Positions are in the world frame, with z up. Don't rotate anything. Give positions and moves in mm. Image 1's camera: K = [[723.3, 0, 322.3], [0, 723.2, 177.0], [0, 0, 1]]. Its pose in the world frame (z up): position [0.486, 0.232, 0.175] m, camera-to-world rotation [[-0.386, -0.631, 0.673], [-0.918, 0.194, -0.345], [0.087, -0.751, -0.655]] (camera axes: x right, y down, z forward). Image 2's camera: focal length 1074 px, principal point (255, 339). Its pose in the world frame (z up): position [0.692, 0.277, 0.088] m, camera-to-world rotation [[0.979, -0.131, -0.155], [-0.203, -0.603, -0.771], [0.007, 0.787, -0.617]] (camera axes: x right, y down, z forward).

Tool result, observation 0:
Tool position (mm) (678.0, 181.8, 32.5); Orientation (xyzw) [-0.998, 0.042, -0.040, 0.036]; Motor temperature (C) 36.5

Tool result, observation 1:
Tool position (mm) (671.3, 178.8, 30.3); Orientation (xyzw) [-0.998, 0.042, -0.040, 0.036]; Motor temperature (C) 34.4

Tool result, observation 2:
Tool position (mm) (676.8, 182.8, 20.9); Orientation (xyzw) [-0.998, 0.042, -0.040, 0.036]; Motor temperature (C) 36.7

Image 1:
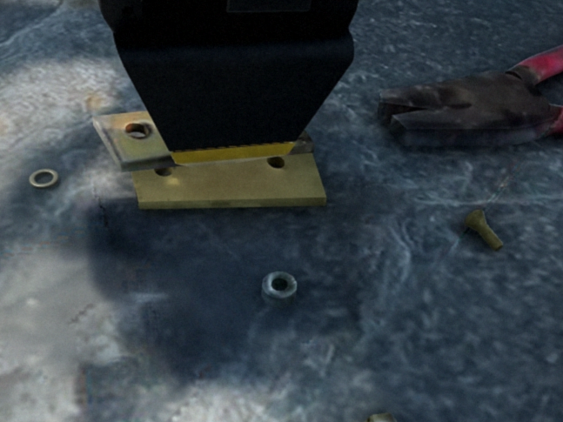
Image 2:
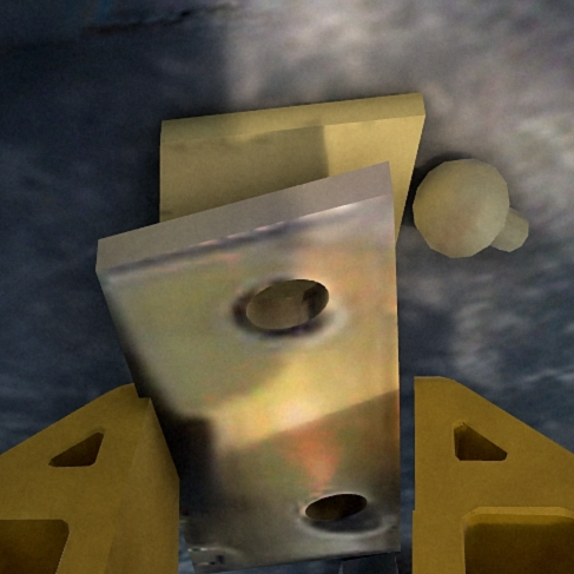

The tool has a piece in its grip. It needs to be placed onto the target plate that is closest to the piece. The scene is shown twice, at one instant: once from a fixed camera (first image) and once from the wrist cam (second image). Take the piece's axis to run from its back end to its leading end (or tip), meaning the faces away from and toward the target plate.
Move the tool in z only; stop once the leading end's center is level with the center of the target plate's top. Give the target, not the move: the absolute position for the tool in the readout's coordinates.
(676.8, 182.8, 5.0)

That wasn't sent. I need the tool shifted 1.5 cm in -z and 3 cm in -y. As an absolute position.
(676.8, 152.8, 5.9)
